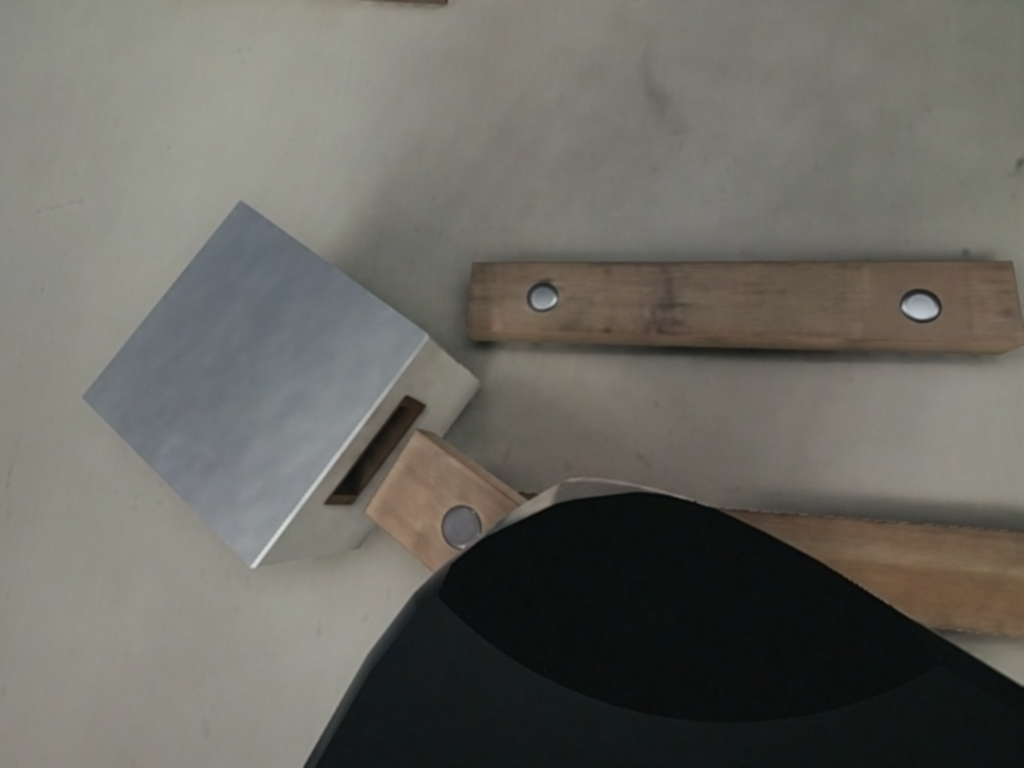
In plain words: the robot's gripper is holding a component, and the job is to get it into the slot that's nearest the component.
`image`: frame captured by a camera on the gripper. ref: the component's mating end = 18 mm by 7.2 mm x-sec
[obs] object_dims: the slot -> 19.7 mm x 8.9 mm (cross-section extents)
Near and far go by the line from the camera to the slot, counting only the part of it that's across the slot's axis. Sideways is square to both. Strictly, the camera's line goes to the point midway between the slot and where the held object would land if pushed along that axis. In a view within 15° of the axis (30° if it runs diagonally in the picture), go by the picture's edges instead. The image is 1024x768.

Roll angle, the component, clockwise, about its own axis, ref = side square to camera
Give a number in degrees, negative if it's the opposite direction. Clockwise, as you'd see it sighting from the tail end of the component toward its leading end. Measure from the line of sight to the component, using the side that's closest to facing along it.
-15.8
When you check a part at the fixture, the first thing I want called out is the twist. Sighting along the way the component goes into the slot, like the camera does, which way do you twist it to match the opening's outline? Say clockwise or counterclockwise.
clockwise
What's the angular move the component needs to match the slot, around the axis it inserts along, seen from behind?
5.0 degrees clockwise
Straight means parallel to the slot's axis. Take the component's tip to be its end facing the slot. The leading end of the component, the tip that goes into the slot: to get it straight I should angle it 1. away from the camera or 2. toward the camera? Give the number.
2
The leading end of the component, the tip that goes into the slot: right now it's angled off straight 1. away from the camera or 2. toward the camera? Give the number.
1
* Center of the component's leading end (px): (398, 470)
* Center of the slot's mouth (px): (377, 452)
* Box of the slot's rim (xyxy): [333, 405, 418, 495]
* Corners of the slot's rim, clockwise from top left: (400, 405), (418, 413), (356, 495), (333, 494)
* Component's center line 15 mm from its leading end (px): (460, 518)
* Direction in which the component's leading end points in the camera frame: [-0.79, -0.50, 0.35]
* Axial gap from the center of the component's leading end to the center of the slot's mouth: 5 mm
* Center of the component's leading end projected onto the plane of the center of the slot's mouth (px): (377, 452)
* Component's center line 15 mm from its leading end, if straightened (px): (460, 522)
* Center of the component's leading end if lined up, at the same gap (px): (399, 469)
